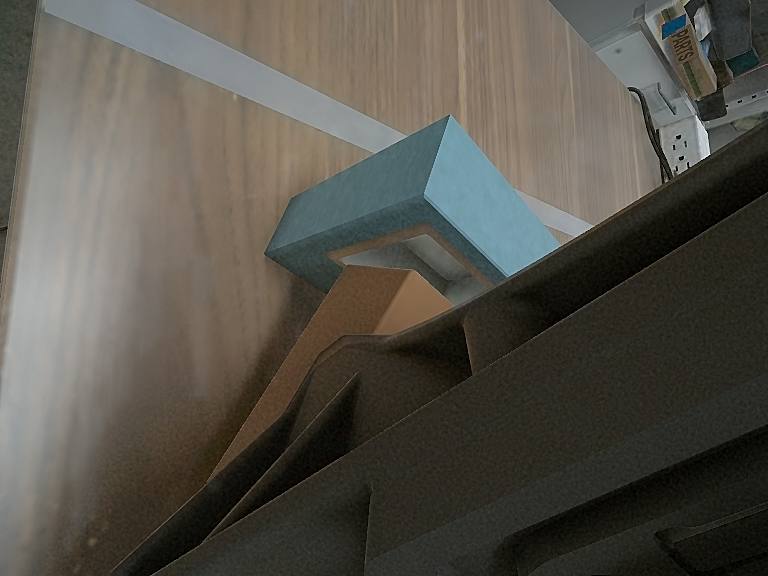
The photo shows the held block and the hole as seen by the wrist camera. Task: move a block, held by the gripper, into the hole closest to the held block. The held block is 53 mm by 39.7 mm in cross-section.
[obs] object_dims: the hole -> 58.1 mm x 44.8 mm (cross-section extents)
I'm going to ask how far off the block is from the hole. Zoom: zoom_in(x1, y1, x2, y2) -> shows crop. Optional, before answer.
zoom_in(290, 20, 660, 390)
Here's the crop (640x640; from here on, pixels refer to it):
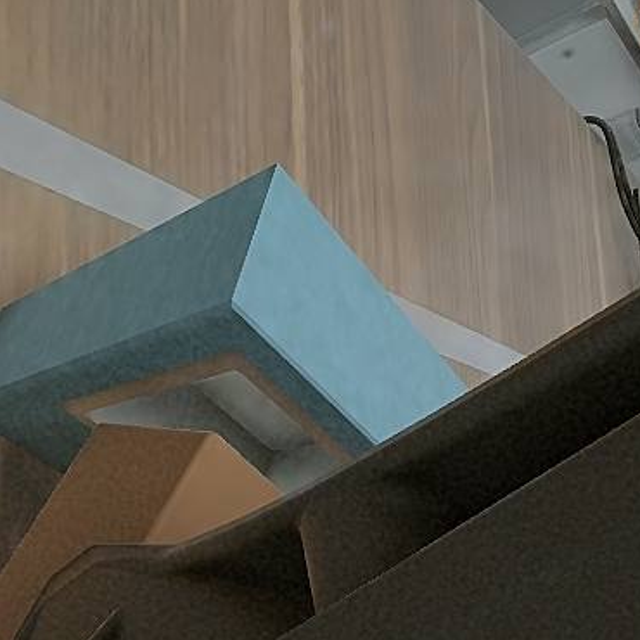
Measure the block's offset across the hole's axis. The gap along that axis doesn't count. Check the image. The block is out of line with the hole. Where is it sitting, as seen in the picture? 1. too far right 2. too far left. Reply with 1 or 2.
1
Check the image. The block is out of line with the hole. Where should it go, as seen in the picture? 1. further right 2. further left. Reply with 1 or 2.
2
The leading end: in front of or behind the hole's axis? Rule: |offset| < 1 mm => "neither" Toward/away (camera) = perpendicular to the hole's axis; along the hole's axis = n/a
In front
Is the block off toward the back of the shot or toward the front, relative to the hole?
Toward the front
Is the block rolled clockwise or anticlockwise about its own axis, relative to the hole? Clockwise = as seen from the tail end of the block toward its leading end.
Anticlockwise
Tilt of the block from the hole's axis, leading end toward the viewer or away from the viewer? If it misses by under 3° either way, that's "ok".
Toward
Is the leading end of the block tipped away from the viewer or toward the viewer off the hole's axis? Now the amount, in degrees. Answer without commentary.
8° toward
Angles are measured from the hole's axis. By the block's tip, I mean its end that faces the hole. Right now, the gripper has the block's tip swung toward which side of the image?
Right
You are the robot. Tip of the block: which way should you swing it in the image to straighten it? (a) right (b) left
b
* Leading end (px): (238, 499)
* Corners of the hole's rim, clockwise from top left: (82, 413), (237, 369), (407, 522), (249, 533)
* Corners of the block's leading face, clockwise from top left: (98, 419), (213, 428), (385, 583), (255, 547)
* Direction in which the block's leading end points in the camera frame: [0.50, -0.83, 0.24]
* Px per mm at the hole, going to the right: 4.7
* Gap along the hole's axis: 10 mm
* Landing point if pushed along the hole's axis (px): (250, 456)
